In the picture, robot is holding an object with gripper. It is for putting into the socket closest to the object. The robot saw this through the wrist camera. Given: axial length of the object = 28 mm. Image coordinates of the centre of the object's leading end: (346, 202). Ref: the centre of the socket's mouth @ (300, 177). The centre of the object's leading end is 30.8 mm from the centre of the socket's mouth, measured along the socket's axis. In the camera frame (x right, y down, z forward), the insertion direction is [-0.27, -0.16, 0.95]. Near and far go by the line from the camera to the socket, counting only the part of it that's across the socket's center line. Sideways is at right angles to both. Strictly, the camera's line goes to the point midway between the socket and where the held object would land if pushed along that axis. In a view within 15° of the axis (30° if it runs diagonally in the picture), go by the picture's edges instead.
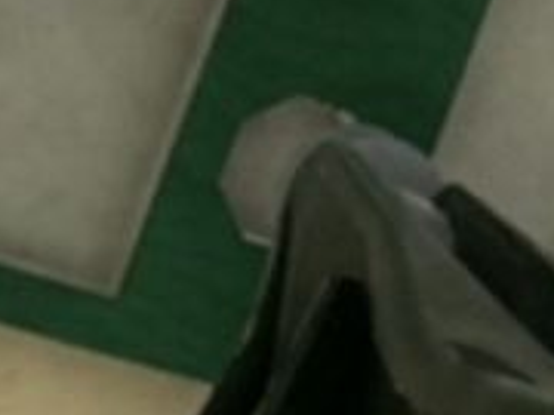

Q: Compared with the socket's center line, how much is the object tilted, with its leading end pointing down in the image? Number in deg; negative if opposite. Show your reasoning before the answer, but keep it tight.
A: Leading end at (346, 202)
10 mm back along its center line: (366, 219)
If it were straight, that would be at (370, 215)
The difference has a component of 5.3 px down in the image
At about 6.59 px/mm, that's 5.3 / 6.59 = 0.8 mm
Its back end leans asin(0.8 / 10) = 5° that way, so its leading end points up in the image
Answer: -5

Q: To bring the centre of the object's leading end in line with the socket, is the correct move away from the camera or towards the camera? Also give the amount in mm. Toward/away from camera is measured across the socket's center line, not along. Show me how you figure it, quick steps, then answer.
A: Leading end at (346, 202), socket at (300, 177)
Gap along the axis ≈ 30.8 mm
Pushed straight in, it lands at (283, 167)
Its miss has a component of 19.2 px towards the camera
Scale that way ≈ 4.91 px/mm
Offset = 19.2 / 4.91 = 3.9 mm
Answer: Away, 3.9 mm

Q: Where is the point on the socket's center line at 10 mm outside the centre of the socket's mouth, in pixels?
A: (319, 187)

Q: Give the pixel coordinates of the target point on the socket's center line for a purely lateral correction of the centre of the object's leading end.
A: (364, 212)
